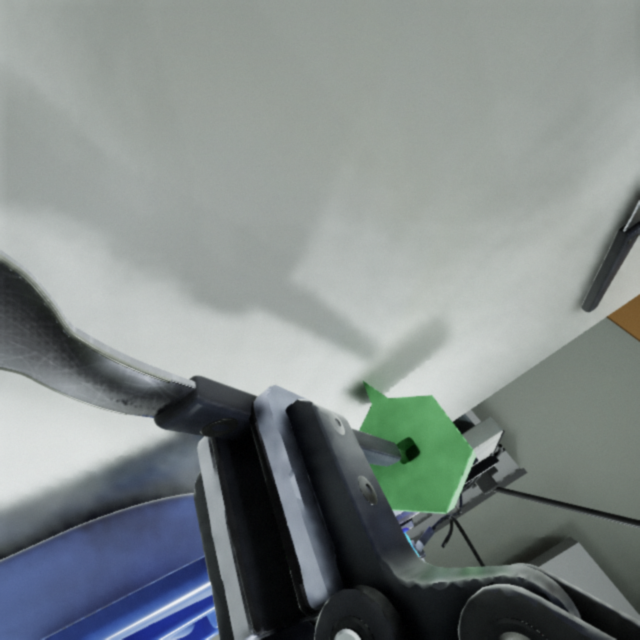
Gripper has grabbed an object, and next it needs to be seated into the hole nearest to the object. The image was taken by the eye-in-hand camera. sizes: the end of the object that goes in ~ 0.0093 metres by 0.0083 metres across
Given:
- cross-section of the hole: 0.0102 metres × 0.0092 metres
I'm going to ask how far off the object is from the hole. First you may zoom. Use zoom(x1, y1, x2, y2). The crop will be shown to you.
zoom(340, 420, 440, 520)
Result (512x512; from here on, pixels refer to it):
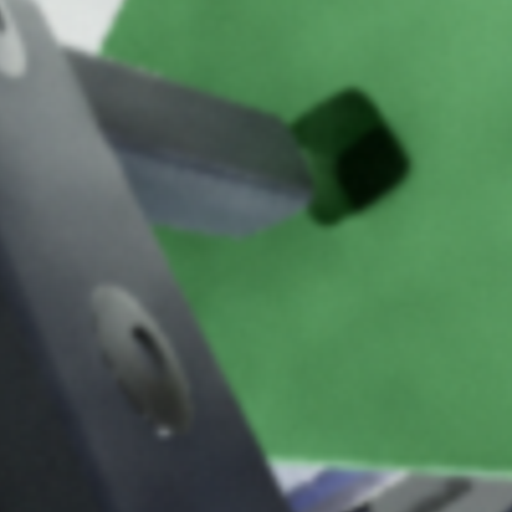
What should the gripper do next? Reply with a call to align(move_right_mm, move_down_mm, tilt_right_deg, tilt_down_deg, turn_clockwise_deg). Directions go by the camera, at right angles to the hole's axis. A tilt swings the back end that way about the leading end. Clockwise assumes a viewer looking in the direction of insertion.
align(5.1, -2.2, 7, 2, -6)
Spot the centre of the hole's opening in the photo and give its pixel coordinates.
(339, 156)
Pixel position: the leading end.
(264, 178)
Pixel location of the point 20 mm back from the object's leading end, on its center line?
(171, 153)
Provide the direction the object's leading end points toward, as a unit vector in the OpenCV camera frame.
[0.52, 0.40, 0.75]
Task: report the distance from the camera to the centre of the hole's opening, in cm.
16.9 cm
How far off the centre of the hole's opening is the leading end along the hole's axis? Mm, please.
Hard to tell when looking along the axis: probably 3 to 20 mm. A look from the side would help.
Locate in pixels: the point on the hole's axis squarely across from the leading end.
(322, 149)
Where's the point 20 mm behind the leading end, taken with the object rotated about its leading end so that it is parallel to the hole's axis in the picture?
(202, 162)
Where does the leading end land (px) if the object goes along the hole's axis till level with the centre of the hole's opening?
(284, 184)
